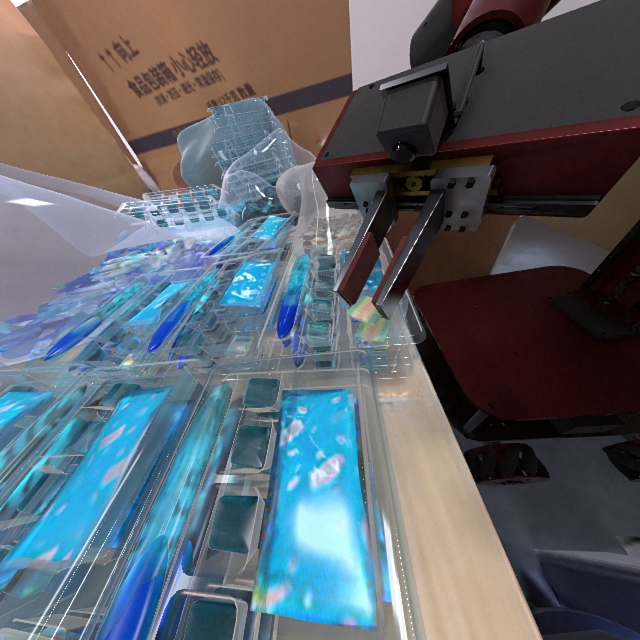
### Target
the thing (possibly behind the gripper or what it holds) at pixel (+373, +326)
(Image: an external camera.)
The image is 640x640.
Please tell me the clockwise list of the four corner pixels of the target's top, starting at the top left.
x=363, y=314, x=391, y=319, x=384, y=341, x=354, y=334

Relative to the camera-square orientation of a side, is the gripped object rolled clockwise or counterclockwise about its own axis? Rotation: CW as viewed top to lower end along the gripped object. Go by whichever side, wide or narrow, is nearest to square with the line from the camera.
Clockwise

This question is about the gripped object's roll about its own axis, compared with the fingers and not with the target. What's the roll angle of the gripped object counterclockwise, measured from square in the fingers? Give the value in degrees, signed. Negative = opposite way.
0

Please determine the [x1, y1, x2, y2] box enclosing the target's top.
[354, 314, 391, 341]

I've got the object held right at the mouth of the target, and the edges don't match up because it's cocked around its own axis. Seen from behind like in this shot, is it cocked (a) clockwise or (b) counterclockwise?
a

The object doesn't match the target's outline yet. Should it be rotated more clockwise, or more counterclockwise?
It should be rotated more counterclockwise.

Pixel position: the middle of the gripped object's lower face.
x=367, y=310

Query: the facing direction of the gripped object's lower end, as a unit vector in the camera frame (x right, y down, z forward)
[0.20, 0.70, 0.69]
